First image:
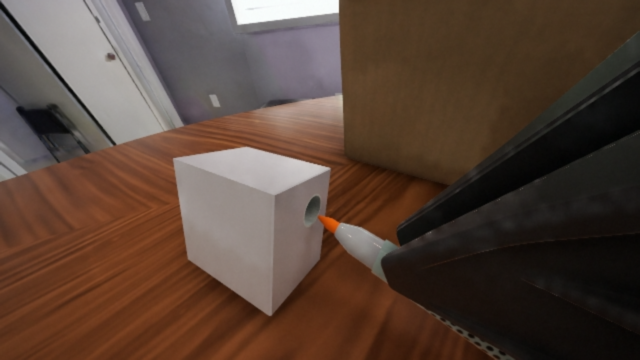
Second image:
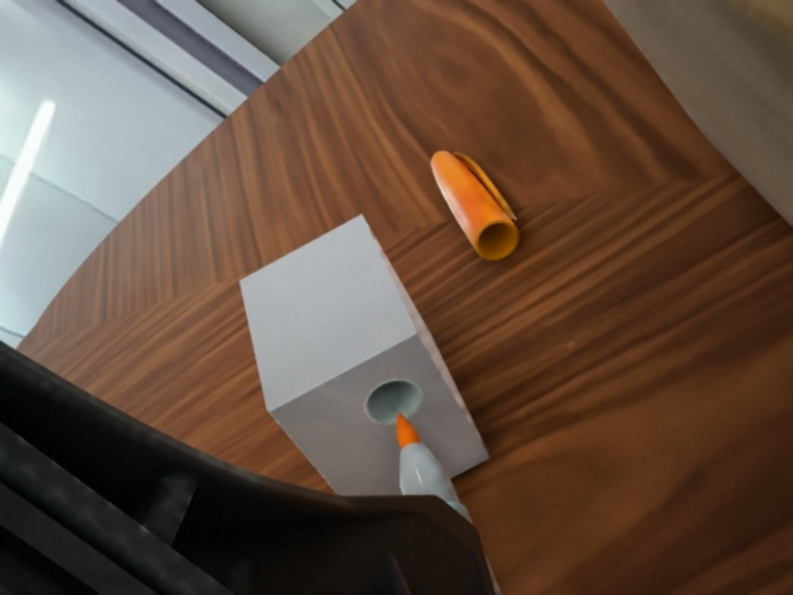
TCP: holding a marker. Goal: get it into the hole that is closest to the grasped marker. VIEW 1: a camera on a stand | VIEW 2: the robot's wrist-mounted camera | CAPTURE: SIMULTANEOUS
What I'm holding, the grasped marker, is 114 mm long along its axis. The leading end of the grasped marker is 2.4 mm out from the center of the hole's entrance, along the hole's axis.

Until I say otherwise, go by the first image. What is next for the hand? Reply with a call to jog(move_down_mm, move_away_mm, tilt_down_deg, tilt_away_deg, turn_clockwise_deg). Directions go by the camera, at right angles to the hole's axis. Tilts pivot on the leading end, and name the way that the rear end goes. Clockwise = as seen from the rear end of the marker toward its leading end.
jog(-1.3, -0.7, -12, -4, 0)
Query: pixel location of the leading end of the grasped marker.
x=317, y=216
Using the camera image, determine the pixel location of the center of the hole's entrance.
x=312, y=210
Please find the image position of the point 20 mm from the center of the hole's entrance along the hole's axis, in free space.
x=361, y=228
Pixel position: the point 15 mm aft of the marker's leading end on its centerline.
x=351, y=237
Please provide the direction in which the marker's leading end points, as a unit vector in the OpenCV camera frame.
[-0.80, -0.45, 0.39]
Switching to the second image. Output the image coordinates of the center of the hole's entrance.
x=393, y=402
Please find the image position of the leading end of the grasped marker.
x=398, y=413
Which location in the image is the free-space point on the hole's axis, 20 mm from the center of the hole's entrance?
x=419, y=469
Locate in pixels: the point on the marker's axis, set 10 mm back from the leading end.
x=413, y=452
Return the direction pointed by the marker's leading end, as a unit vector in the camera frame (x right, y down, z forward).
[-0.30, -0.72, 0.62]
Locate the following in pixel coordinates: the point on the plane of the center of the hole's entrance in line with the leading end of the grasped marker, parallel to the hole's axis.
x=395, y=406
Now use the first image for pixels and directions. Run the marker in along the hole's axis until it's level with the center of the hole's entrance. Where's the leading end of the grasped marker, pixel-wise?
x=312, y=214
